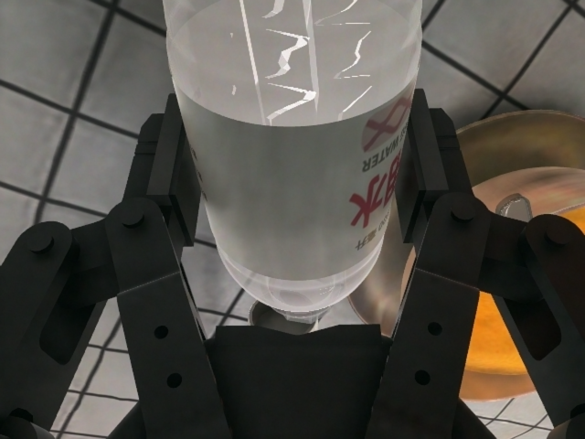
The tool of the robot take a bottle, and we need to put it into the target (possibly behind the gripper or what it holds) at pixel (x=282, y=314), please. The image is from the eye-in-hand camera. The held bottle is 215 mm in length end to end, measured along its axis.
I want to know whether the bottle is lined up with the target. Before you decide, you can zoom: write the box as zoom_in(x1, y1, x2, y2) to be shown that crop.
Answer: zoom_in(240, 100, 540, 400)
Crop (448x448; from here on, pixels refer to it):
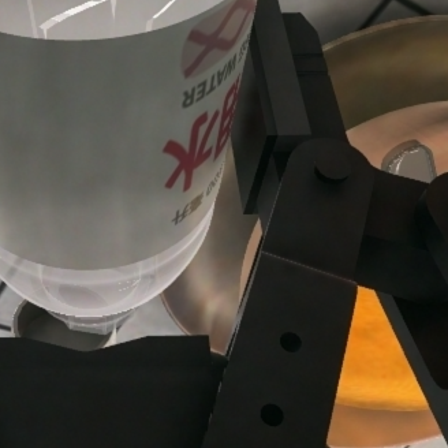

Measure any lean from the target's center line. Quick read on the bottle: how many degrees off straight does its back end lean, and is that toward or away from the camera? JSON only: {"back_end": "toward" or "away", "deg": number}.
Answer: {"back_end": "toward", "deg": 13}

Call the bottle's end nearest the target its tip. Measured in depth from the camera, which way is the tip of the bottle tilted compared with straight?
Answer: Away from the camera

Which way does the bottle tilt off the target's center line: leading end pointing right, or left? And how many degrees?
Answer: 1 degree right

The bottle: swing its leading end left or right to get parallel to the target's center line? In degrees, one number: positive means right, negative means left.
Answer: -1

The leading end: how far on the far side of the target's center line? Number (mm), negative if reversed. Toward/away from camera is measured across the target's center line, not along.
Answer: -0.5
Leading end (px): (94, 294)
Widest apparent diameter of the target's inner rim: 91 px
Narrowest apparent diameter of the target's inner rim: 70 px
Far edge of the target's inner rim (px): (63, 287)
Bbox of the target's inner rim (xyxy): [17, 287, 108, 358]
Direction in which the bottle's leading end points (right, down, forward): [0.03, 0.63, 0.78]
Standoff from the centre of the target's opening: 11.1 mm
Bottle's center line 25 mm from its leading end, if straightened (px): (94, 225)
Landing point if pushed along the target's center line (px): (95, 321)
